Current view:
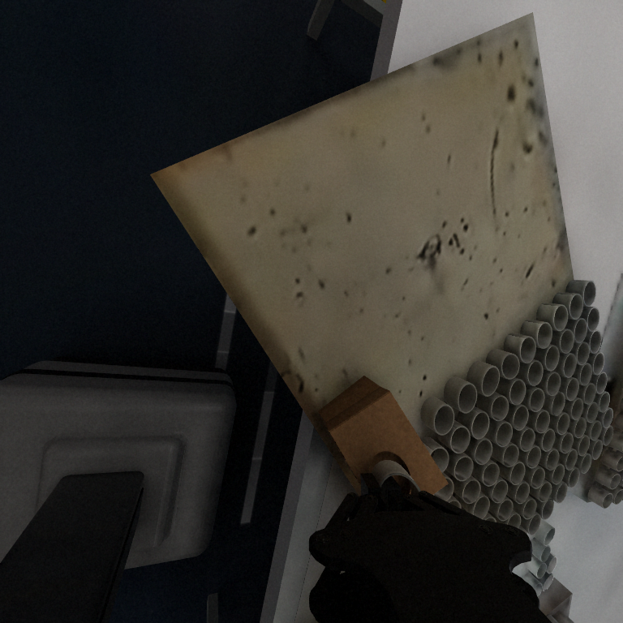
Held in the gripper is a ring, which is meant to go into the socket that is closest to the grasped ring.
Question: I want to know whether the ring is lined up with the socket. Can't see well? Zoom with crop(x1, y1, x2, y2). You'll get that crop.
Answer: crop(330, 420, 450, 540)
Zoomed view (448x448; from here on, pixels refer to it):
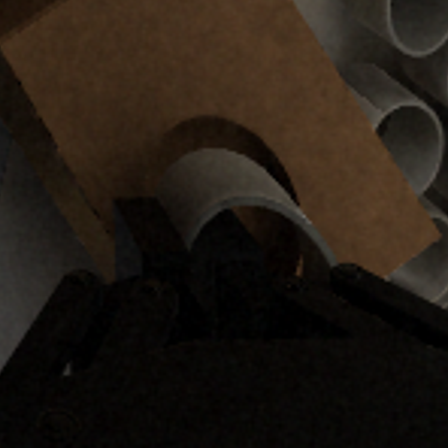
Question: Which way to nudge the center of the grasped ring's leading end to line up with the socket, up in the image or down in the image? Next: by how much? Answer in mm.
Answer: 1.6 mm up
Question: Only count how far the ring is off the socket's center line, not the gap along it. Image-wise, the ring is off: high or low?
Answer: Low
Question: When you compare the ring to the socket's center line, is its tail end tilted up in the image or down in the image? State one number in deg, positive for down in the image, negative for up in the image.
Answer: 2
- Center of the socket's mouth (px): (223, 212)
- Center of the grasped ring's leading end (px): (228, 246)
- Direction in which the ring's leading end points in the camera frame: [-0.03, 0.13, 0.99]
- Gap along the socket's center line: 8.9 mm
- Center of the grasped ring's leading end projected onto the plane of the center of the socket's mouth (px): (212, 222)
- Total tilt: 2°
